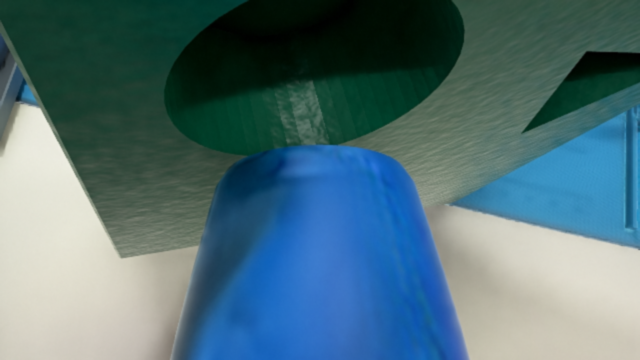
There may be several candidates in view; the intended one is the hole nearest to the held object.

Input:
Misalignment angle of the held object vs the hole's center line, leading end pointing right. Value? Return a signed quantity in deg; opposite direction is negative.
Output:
12

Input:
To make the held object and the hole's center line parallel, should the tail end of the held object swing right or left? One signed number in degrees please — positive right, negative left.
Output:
12

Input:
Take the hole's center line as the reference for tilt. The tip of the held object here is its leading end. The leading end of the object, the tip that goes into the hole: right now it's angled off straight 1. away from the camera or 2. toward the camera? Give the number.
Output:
1

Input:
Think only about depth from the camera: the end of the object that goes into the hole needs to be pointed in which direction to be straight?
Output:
Toward the camera

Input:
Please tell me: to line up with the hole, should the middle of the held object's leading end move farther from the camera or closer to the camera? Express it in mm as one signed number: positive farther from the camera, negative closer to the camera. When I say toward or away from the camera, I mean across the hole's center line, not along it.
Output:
-11.5

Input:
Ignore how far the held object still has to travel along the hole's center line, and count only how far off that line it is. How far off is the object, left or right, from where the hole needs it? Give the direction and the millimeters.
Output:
3.7 mm left

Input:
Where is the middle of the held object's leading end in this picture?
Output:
(315, 175)

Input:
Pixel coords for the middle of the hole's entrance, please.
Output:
(318, 93)

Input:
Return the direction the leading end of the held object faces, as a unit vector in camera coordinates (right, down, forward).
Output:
[-0.03, -0.94, 0.33]

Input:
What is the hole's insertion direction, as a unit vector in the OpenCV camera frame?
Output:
[-0.24, -0.92, 0.31]

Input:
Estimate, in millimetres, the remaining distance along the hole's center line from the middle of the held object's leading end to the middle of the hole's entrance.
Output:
7.4 mm

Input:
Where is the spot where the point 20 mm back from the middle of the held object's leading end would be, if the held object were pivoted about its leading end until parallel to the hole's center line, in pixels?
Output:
(348, 303)

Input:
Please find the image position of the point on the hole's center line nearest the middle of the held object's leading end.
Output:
(332, 141)

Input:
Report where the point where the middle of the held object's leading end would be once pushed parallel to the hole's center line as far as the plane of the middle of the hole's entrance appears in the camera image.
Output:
(304, 134)
